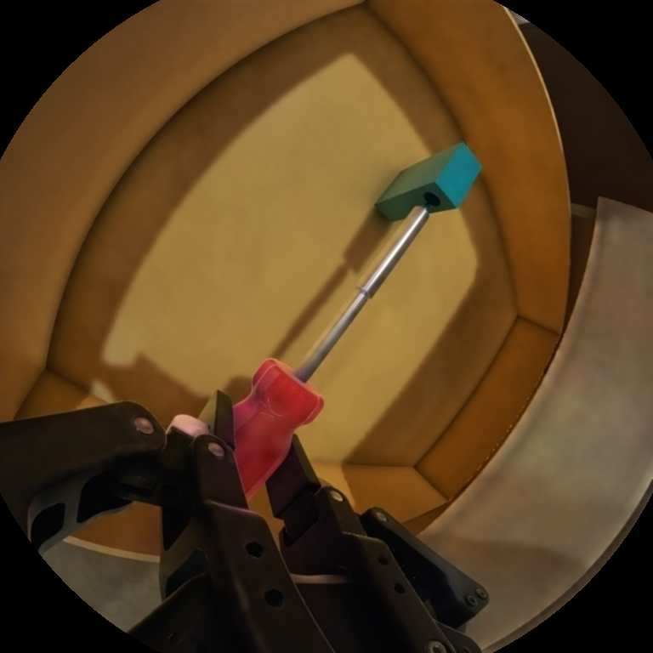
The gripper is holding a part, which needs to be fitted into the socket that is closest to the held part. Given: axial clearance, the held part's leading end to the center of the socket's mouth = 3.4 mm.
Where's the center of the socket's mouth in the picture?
(431, 199)
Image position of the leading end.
(428, 203)
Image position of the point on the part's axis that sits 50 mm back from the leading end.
(370, 282)
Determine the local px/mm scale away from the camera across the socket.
1.1
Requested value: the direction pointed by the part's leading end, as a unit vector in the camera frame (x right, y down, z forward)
[0.60, -0.80, 0.08]
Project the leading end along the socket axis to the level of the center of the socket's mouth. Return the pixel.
(431, 199)
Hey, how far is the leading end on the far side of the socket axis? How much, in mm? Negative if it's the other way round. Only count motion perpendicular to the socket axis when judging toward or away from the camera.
0.2
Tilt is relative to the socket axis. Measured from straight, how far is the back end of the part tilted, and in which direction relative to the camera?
7°, toward the camera
